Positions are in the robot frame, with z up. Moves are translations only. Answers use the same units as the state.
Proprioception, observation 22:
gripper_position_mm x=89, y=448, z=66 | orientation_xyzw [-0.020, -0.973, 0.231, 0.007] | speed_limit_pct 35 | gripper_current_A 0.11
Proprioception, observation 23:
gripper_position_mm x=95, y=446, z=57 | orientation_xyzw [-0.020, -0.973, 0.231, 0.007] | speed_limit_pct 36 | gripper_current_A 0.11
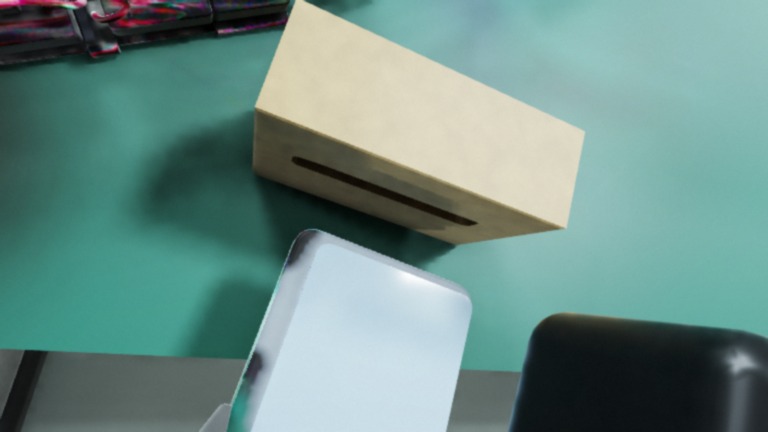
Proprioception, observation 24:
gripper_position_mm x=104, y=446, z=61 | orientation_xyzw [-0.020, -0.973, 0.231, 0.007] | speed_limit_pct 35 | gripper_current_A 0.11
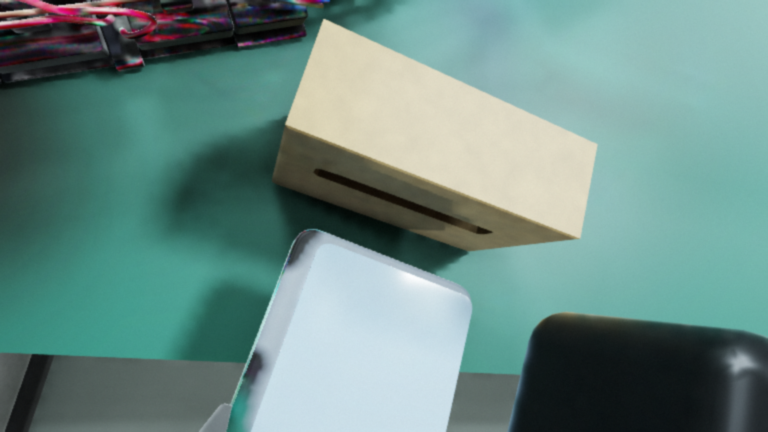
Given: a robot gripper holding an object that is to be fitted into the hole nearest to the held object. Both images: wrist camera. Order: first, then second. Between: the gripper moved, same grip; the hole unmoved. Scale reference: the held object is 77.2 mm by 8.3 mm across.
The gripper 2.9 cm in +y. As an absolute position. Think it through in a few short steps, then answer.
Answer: Now at x=104, y=446, z=61
Move by x=0, y=29, z=0
x: 104 + 0 = 104
y: 446 + 29 = 475
z: 61 + 0 = 61
Answer: x=104, y=475, z=61
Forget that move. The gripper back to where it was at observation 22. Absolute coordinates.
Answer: x=89, y=448, z=66
